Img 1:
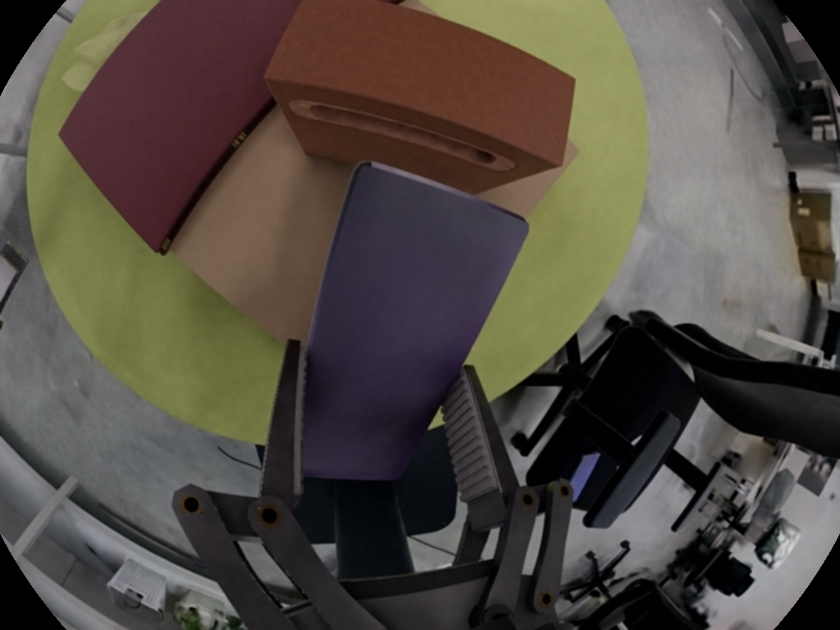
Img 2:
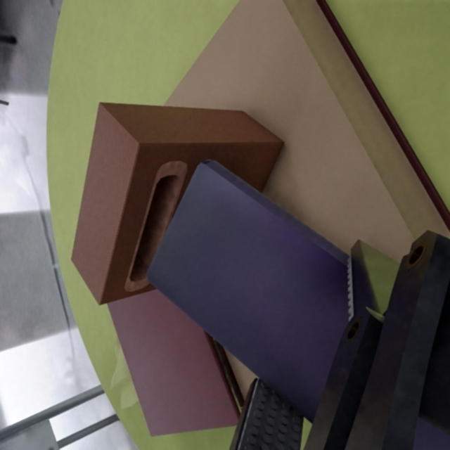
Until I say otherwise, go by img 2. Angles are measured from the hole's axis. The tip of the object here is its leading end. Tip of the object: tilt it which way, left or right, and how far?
10° to the right
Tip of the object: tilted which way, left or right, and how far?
10° to the left
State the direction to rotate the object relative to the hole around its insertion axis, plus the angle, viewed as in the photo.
counterclockwise, 8°
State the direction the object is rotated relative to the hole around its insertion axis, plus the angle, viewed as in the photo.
clockwise, 8°
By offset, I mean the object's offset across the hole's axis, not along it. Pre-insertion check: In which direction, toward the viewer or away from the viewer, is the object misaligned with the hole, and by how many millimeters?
Toward the viewer, 17.1 mm
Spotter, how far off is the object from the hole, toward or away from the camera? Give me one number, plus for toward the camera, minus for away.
+17.1 mm
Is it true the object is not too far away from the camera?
Yes
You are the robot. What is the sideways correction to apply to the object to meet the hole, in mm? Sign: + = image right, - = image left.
-10.7 mm
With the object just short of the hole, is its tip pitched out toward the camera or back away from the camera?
Out toward the camera
